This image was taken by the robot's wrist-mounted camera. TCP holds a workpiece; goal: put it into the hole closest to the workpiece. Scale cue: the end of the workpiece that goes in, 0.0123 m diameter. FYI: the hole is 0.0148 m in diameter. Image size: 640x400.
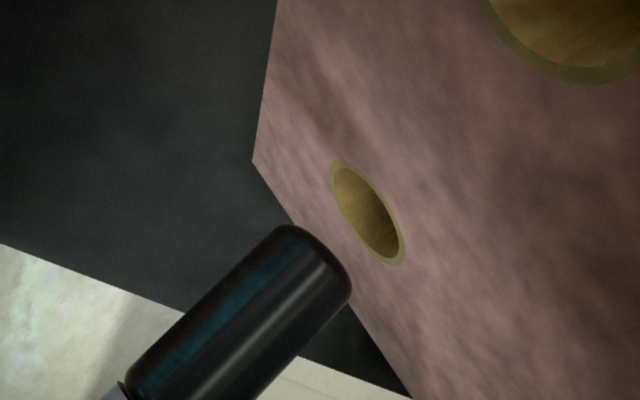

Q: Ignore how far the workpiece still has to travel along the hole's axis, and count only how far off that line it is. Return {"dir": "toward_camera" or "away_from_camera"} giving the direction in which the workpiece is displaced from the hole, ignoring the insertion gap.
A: {"dir": "toward_camera"}

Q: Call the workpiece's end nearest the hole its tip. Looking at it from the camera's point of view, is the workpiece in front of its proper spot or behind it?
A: front

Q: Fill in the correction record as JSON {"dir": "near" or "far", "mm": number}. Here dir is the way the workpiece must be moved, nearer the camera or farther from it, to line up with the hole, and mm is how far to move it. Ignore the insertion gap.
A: {"dir": "far", "mm": 10.1}

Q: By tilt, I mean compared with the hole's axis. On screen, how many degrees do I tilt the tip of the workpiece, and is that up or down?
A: 12°, down
